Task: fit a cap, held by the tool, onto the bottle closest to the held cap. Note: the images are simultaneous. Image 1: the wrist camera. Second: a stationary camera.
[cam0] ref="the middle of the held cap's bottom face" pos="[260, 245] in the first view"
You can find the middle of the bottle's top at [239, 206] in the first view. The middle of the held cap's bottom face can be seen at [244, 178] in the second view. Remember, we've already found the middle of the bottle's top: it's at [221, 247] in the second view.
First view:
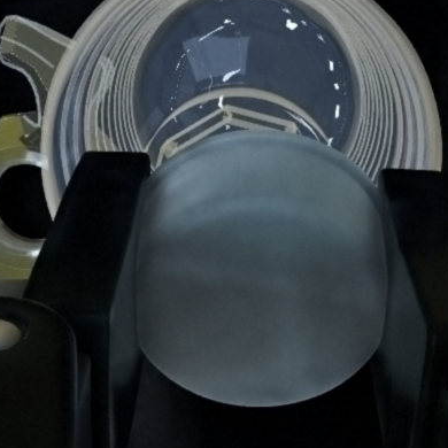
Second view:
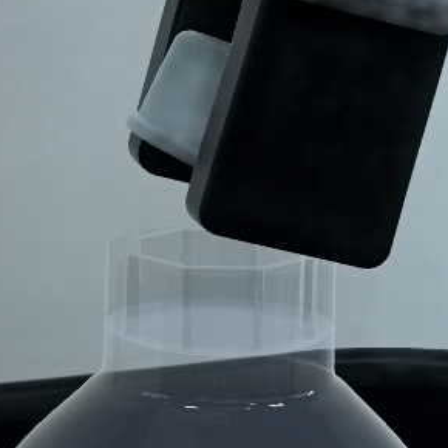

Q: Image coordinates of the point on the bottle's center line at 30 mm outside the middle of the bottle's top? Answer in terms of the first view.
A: [234, 262]
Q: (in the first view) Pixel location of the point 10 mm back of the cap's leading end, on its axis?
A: [259, 301]
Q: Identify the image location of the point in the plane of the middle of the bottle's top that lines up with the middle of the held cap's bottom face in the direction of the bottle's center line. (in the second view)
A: [243, 241]
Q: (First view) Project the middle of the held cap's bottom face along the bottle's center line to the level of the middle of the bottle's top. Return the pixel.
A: [259, 232]
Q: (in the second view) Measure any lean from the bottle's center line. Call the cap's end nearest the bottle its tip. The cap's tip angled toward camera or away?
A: toward
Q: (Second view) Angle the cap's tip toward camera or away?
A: away
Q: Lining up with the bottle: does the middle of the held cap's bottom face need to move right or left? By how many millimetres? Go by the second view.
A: Left, 2.3 mm
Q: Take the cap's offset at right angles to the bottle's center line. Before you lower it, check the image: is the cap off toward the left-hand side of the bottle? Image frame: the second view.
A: No
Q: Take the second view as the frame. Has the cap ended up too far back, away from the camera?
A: Yes
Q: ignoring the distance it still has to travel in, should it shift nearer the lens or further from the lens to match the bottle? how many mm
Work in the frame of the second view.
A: nearer the lens, 3.2 mm
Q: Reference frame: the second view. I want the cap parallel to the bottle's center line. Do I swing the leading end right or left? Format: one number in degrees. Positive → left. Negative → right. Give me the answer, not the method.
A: -23
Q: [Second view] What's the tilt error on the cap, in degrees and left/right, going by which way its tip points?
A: 23° left
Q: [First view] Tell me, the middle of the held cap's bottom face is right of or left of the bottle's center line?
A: Right
